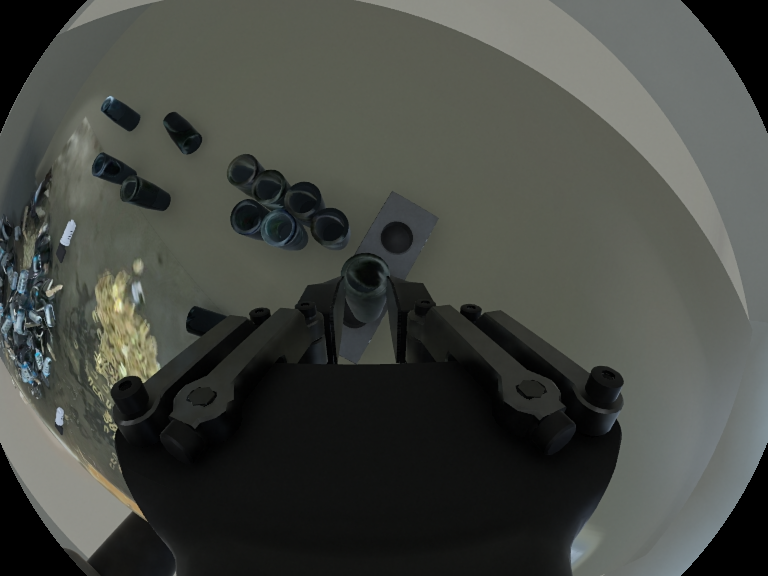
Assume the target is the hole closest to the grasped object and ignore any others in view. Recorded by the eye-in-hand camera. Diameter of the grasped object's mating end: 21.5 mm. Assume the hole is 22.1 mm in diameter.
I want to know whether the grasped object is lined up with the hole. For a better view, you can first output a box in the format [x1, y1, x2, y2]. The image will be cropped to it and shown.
[330, 250, 470, 390]
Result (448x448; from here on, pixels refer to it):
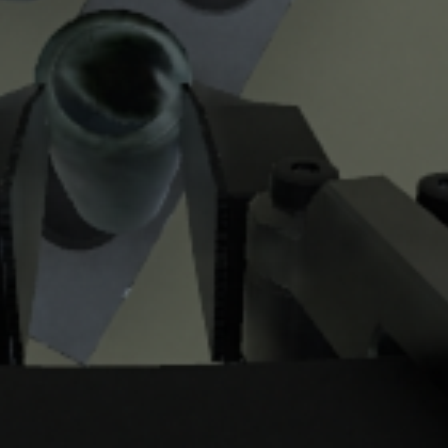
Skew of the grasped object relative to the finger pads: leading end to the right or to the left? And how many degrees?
0 degrees
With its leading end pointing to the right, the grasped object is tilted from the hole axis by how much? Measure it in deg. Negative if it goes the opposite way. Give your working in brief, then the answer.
Leading end at (118,188)
50 mm back along its center line: (113,83)
If it were straight, that would be at (121,223)
The difference has a component of 7.6 px to the left
At about 6.71 px/mm, that's 7.6 / 6.71 = 1.1 mm
Its back end leans asin(1.1 / 50) = 1° that way, so its leading end points to the right
Final answer: 1
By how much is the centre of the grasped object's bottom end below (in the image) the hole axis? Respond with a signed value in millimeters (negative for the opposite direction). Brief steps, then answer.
Leading end at (118,188), hole at (78,199)
Gap along the axis ≈ 7.2 mm
Pushed straight in, it lands at (117,185)
Its miss has a component of 13.5 px toward the top of the picture
Scale that way ≈ 4.74 px/mm
Offset = 13.5 / 4.74 = 2.8 mm
Final answer: -2.8
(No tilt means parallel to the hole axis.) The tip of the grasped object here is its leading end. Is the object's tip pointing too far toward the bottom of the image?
Yes
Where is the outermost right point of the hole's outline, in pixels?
(131,198)
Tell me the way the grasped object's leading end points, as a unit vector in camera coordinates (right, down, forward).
[-0.04, 0.39, 0.92]
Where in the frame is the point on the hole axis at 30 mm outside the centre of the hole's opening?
(72,218)
